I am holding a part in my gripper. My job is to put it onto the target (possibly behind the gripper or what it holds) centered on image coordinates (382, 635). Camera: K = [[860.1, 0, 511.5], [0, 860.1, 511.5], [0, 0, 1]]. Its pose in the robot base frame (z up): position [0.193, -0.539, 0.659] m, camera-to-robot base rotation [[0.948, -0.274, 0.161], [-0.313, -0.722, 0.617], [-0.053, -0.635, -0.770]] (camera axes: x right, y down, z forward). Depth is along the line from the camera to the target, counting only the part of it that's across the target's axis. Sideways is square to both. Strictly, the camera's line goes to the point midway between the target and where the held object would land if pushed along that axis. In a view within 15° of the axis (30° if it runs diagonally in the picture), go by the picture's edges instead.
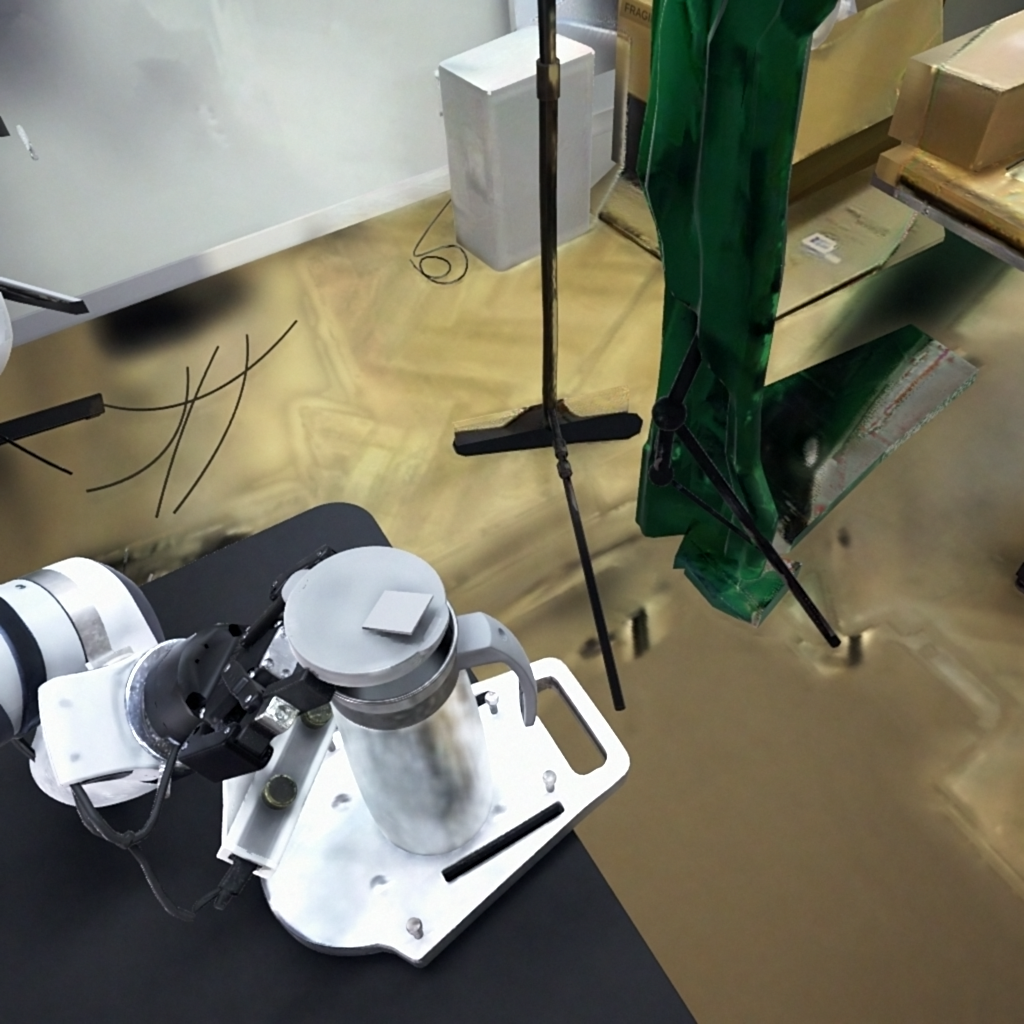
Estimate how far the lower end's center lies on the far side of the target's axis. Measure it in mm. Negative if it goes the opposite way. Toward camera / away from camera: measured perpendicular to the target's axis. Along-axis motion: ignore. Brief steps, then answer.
Lower end at (368, 619), target at (382, 635)
Gap along the axis ≈ 10.3 mm
Pushed straight on, it lands at (372, 630)
Its miss has a component of 8.6 px further from the camera
Scale that way ≈ 1.51 px/mm
Offset = 8.6 / 1.51 = 5.7 mm
Answer: +5.7
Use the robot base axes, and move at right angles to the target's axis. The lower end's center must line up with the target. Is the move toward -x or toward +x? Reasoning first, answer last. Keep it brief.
Move to the right ≈ 4.6 mm, along [1.00, 0.05, 0.00]
Move further from the camera ≈ -5.7 mm, along [-0.05, 1.00, 0.00]
x: 4.6 × 1.0 + -5.7 × -0.05 = 4.9 mm
Answer: +x
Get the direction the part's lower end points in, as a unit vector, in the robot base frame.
[-0.05, -0.07, -1.00]
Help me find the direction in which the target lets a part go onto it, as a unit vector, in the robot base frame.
[0.00, 0.00, -1.00]
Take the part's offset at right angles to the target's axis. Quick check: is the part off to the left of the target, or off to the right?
It's off to the left.
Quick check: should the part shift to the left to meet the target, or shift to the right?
It should shift to the right.
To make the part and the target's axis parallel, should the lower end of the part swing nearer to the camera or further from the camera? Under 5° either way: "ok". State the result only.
ok
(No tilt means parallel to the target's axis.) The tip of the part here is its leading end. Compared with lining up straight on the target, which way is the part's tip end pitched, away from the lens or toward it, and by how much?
Toward the lens, 4°
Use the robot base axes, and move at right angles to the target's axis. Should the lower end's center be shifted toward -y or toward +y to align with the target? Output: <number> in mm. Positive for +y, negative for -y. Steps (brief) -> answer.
Move to the right ≈ 4.6 mm, along [1.00, 0.05, 0.00]
Move further from the camera ≈ -5.7 mm, along [-0.05, 1.00, 0.00]
y: 4.6 × 0.05 + -5.7 × 1.0 = -5.5 mm
Answer: -5.5
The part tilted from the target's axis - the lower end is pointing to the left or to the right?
Left
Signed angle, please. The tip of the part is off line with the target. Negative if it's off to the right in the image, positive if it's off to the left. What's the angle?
3°
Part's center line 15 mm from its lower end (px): (364, 602)
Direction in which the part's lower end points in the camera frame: [0.02, 0.70, 0.72]
